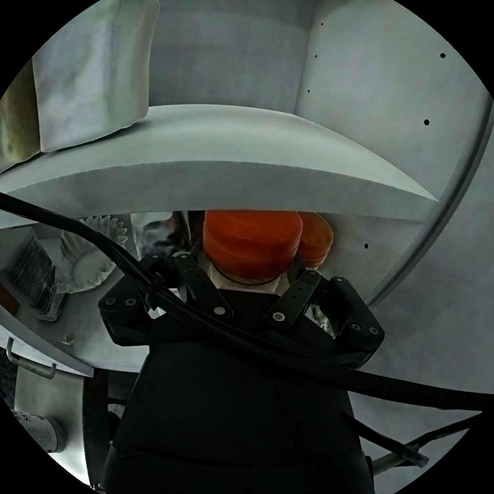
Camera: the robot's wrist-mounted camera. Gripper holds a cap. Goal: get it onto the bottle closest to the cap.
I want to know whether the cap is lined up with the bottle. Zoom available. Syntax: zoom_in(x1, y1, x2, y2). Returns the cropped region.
zoom_in(170, 140, 330, 300)
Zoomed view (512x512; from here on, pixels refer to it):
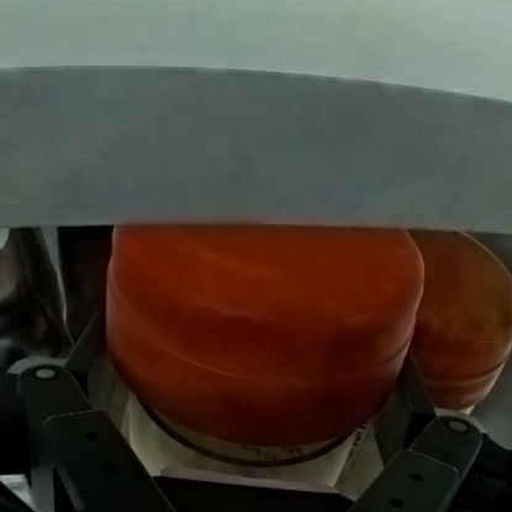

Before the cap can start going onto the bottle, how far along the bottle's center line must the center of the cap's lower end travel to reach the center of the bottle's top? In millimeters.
16 mm

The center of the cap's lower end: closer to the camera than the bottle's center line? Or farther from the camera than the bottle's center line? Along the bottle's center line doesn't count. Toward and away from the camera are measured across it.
Closer

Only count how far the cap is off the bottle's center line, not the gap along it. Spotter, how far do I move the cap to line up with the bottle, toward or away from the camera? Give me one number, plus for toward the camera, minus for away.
-7 mm

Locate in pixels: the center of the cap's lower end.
[253, 338]

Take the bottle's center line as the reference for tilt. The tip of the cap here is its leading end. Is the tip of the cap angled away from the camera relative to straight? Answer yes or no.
no

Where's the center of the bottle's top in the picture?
[250, 364]

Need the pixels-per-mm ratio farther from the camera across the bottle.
2.6

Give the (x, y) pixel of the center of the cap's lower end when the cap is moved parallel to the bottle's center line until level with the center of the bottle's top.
[245, 381]

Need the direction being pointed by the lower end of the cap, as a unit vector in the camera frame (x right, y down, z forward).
[-0.14, 0.79, 0.60]

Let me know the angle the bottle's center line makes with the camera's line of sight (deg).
45
